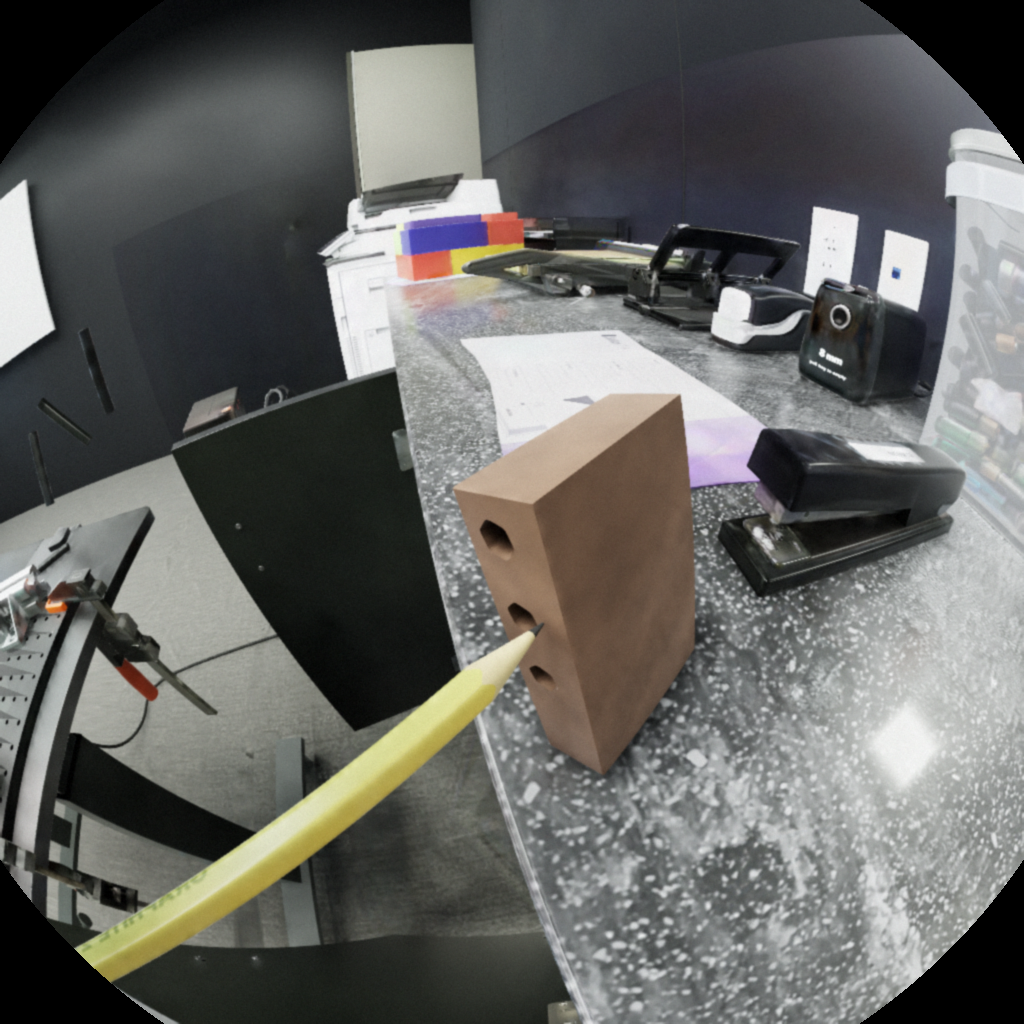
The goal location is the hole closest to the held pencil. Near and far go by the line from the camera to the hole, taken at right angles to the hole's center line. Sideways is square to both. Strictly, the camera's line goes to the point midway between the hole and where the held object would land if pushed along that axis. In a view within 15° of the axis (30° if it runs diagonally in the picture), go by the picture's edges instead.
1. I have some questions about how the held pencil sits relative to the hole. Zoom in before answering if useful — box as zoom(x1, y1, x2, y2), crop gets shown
zoom(400, 560, 620, 780)
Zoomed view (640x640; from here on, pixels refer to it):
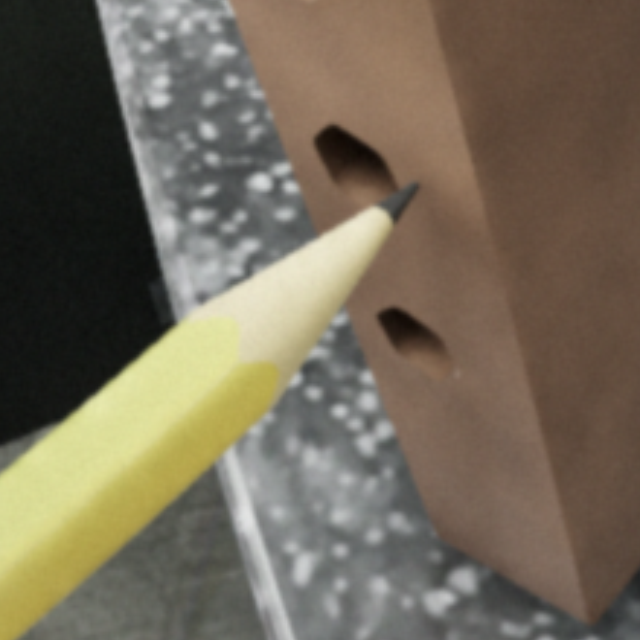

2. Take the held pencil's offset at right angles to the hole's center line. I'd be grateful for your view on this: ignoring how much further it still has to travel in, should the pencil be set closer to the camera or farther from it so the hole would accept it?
farther

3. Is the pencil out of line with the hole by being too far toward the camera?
Yes

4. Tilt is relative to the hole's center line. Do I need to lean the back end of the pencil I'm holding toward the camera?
No.

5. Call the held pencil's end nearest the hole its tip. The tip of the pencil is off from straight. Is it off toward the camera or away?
away

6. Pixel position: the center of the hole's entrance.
[358, 172]

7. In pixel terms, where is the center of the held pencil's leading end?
[416, 184]

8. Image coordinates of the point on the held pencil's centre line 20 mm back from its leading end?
[188, 398]

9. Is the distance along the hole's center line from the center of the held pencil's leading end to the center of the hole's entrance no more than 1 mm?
yes

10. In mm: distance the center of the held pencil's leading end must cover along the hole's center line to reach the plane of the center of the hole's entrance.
0 mm

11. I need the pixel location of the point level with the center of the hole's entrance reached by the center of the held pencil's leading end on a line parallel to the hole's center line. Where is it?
[419, 181]
